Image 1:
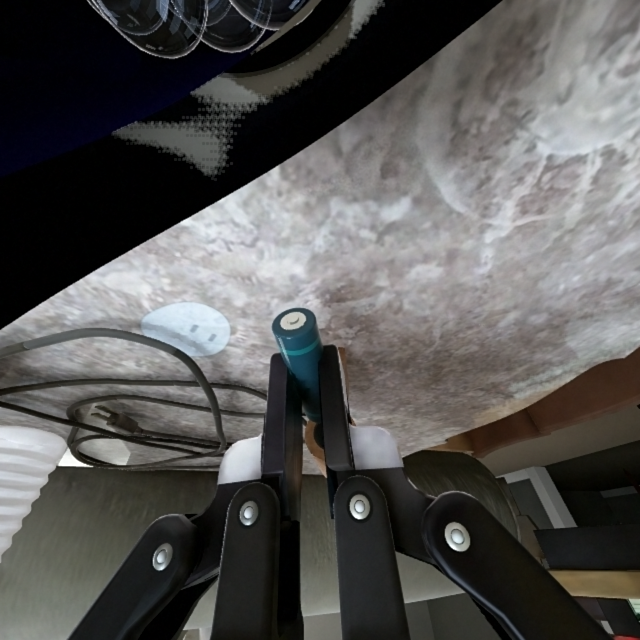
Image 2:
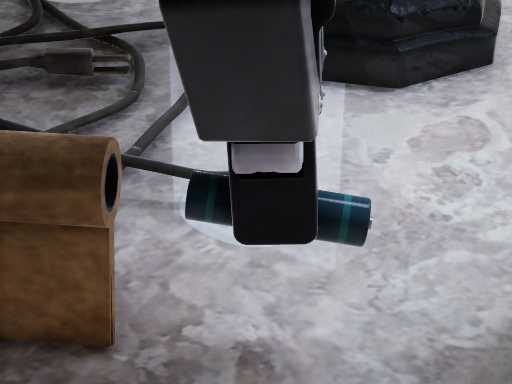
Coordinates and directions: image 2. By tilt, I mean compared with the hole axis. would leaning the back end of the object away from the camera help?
no
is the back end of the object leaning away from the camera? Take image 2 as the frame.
yes
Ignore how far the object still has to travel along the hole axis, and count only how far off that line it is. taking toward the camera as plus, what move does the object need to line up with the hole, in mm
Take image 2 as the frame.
+3 mm
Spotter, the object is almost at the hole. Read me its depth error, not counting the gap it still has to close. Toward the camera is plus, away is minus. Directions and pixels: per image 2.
-3 mm
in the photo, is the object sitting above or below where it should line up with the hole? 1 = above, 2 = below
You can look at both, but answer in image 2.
2
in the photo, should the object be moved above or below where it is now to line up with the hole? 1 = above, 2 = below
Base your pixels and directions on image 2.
1
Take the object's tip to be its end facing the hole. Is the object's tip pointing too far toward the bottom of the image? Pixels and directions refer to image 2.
No
